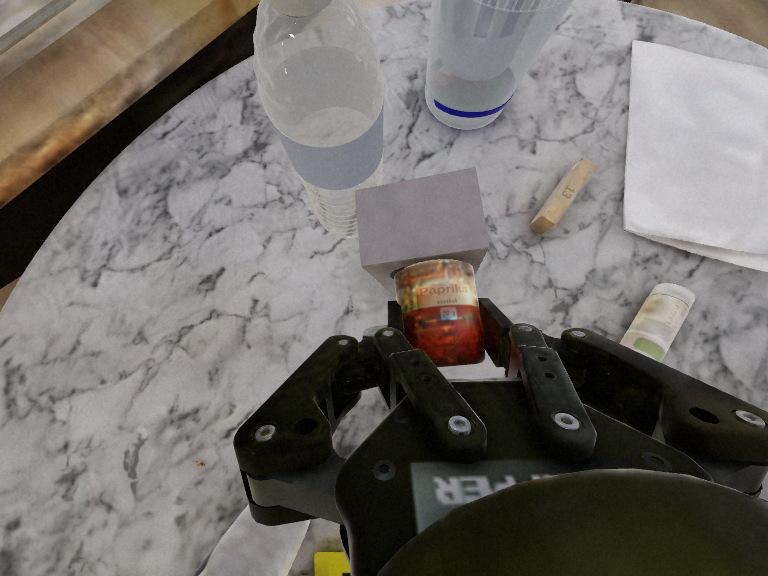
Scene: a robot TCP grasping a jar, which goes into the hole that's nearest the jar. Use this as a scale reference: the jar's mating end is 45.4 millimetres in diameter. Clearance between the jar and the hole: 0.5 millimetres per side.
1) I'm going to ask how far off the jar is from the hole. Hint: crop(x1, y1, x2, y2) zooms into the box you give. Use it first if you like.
crop(350, 210, 520, 380)
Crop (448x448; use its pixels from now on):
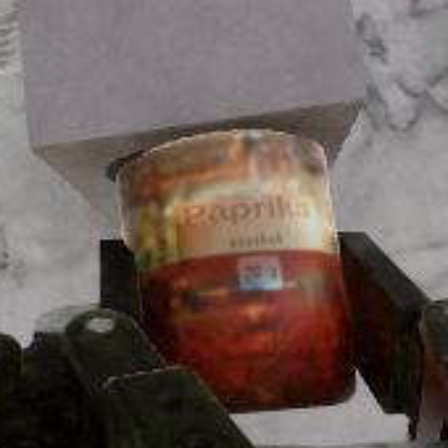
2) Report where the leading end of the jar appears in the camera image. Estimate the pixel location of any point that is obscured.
[217, 156]
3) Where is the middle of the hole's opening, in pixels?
[201, 163]
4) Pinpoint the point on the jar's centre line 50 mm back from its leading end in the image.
[247, 388]
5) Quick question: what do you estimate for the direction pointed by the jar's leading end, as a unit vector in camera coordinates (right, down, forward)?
[-0.08, -0.96, 0.26]
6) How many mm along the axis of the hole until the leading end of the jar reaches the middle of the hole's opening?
1.9 mm
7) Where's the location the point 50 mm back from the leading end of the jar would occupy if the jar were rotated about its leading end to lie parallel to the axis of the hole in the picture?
[248, 388]
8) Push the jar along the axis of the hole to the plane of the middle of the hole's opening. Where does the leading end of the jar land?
[216, 148]
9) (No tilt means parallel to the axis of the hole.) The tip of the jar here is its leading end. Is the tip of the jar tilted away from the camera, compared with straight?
Yes
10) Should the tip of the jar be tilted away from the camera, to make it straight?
No
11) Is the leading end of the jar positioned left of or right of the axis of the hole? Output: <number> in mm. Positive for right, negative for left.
3.7
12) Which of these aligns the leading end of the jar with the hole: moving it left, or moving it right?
Left
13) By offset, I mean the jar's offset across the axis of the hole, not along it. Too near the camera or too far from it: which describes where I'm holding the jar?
Too near the camera.
